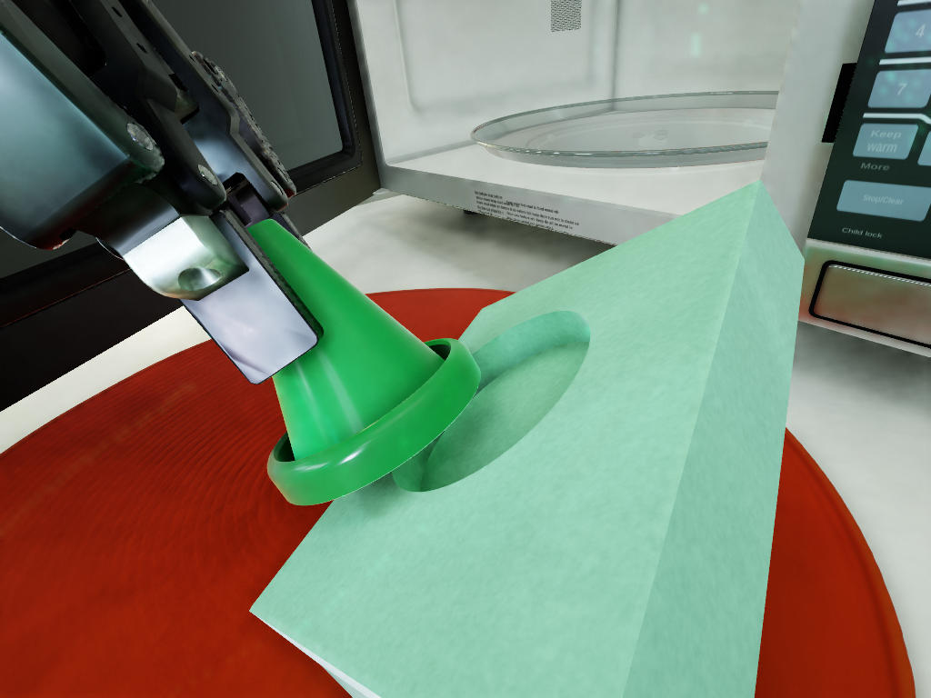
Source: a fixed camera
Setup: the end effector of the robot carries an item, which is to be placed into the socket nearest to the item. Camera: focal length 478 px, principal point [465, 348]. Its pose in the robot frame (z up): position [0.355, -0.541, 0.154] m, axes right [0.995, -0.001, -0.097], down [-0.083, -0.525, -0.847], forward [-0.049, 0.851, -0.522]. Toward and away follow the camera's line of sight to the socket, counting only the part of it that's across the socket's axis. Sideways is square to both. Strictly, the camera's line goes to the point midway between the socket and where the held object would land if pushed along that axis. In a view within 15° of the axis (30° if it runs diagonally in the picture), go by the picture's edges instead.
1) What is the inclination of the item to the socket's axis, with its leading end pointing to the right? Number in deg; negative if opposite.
-10
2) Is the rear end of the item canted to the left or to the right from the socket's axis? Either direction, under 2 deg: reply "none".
Right
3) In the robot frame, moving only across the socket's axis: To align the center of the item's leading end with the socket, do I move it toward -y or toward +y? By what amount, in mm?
0 mm
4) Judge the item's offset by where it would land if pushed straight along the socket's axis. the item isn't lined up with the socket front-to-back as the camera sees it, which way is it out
back, away from the camera
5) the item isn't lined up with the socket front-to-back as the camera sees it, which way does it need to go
forward, toward the camera
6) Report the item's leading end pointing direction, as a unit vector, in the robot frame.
[0.40, -0.22, -0.89]
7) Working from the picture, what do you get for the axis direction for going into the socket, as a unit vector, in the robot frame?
[0.55, -0.14, -0.82]
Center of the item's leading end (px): [384, 425]
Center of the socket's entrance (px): [484, 391]
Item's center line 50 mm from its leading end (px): [293, 287]
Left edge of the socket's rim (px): [393, 478]
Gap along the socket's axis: 9 mm
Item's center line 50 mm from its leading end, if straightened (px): [266, 306]
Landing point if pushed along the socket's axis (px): [403, 444]
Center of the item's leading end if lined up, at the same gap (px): [465, 370]
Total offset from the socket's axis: 33 mm
